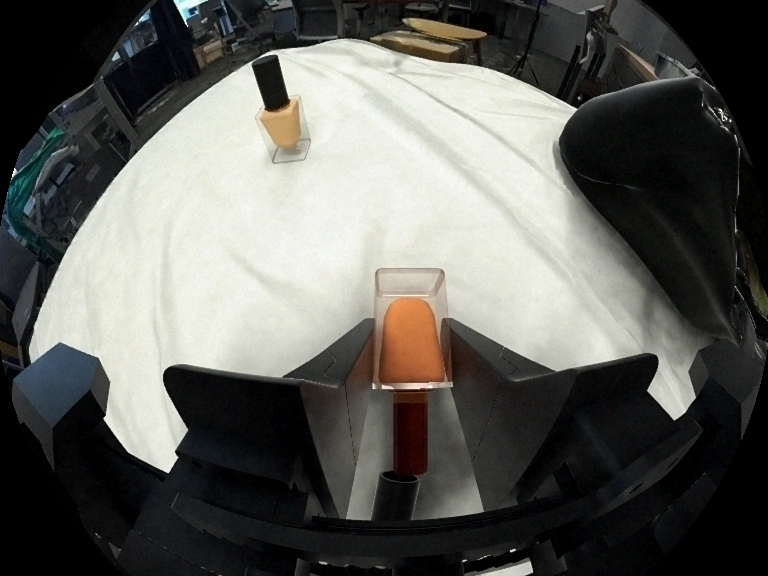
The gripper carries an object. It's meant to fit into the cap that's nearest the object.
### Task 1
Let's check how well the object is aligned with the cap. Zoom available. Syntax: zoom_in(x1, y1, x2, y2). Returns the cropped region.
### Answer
zoom_in(340, 370, 500, 530)
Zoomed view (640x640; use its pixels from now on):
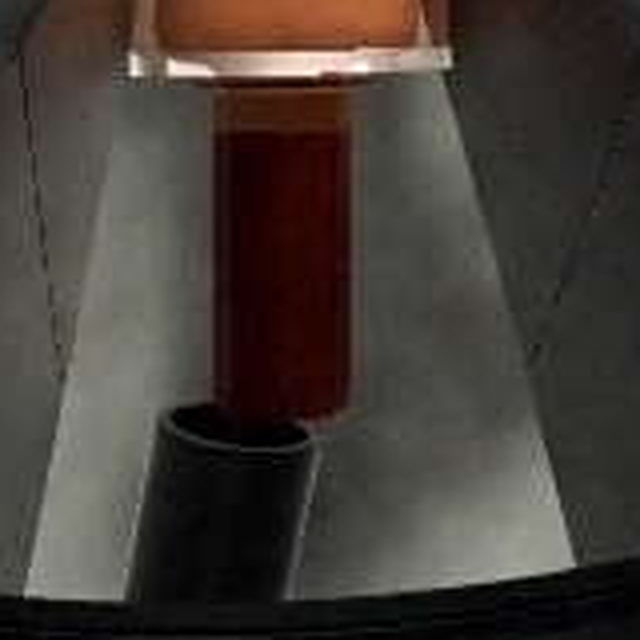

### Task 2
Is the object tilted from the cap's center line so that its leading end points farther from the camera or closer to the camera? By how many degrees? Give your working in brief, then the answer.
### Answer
If it were straight, the object would be seen about 75° from end-on
It's seen about 73° from end-on
Its tail end leans 75 - 73 = 2° closer to the camera, so its leading end points farther from the camera
Answer: Farther, 2°

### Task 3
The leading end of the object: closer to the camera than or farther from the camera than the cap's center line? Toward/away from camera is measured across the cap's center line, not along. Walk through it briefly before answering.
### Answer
Leading end at (281, 403), cap at (238, 426)
Gap along the axis ≈ 5.0 mm
Pushed straight in, it lands at (272, 450)
Its miss has a component of 19.3 px closer to the camera
Scale that way ≈ 2.82 px/mm
Offset = 19.3 / 2.82 = 6.8 mm
Answer: Closer

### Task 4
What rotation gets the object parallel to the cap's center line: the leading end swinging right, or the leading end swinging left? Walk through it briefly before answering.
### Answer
Leading end at (281, 403)
30 mm back along its center line: (281, 101)
If it were straight, that would be at (330, 104)
The difference has a component of 48.9 px left
At about 10.6 px/mm, that's 48.9 / 10.6 = 4.6 mm
Its tail end leans asin(4.6 / 30) = 9° that way, so its leading end points right
Answer: Left

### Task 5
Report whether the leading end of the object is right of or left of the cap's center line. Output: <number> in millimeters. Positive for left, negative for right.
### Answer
-3.7

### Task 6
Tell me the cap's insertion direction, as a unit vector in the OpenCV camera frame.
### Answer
[-0.16, 0.91, -0.39]

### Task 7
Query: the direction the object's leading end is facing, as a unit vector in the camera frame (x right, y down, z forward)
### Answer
[0.00, 0.93, -0.37]

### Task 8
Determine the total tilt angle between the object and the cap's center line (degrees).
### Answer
9°
